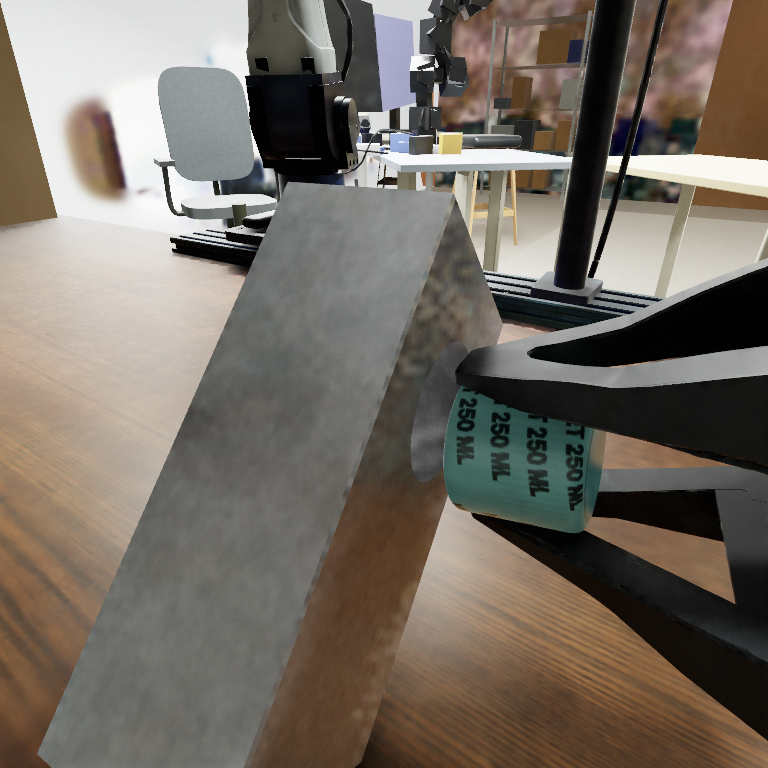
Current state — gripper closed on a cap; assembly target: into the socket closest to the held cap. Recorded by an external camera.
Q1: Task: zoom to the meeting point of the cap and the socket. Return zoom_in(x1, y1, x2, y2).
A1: zoom_in(310, 310, 670, 670)
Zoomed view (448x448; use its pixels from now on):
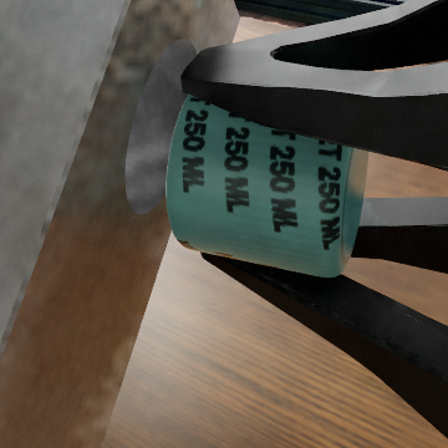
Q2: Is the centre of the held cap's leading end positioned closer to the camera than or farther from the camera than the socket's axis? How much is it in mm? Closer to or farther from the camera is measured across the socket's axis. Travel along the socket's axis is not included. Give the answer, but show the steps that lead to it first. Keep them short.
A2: Leading end at (197, 158), socket at (165, 127)
Gap along the axis ≈ 6.4 mm
Pushed straight in, it lands at (166, 149)
Its miss has a component of 6.7 px farther from the camera
Scale that way ≈ 1.66 px/mm
Offset = 6.7 / 1.66 = 4.0 mm
=> Farther, 4.0 mm
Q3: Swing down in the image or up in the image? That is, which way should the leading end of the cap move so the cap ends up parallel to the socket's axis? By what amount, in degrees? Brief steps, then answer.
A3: Leading end at (197, 158)
20 mm back along its center line: (305, 177)
If it were straight, that would be at (304, 190)
The difference has a component of 12.6 px up in the image
At about 5.71 px/mm, that's 12.6 / 5.71 = 2.2 mm
Its rear end leans asin(2.2 / 20) = 6° that way, so its leading end points down in the image
=> Up, 6 degrees
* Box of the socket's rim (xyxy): [125, 39, 199, 213]
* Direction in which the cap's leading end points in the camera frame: [-0.86, -0.11, 0.50]
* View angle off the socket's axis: 71 degrees
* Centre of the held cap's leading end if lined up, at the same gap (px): (197, 136)
